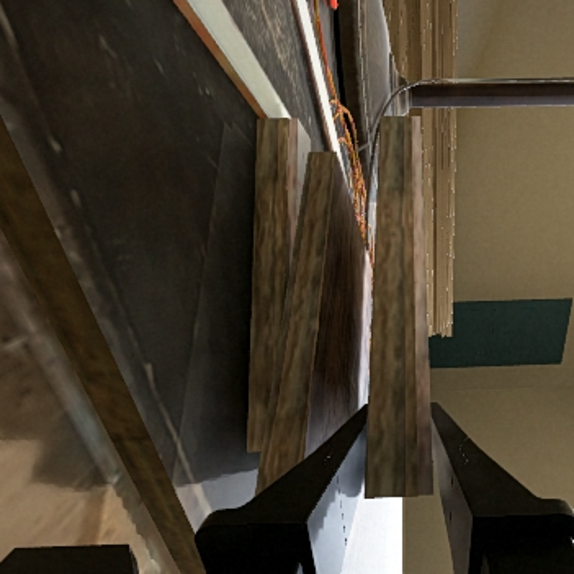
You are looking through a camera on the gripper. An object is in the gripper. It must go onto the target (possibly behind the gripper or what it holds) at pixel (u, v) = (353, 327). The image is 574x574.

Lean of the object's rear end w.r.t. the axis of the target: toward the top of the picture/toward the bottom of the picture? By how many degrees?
down, 1°

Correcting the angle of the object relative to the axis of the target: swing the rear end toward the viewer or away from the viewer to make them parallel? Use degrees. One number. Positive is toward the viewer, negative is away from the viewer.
1

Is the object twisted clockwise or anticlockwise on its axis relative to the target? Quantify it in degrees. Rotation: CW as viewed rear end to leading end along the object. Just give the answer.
0°

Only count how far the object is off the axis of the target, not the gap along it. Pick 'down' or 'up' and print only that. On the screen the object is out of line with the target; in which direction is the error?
up

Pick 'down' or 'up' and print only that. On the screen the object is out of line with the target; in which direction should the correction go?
down

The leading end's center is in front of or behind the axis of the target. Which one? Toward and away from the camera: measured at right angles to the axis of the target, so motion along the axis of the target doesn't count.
in front

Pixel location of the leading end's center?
[387, 313]

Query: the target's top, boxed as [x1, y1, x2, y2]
[300, 150, 372, 497]

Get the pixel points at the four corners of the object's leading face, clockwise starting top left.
[380, 115], [395, 254], [393, 457], [363, 499]

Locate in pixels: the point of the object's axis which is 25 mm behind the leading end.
[419, 313]

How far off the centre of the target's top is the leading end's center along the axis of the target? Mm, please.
32 mm

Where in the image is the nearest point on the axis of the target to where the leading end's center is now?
[390, 326]

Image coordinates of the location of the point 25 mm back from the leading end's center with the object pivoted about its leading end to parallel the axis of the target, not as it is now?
[419, 312]

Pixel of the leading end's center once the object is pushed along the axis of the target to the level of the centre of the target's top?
[346, 315]
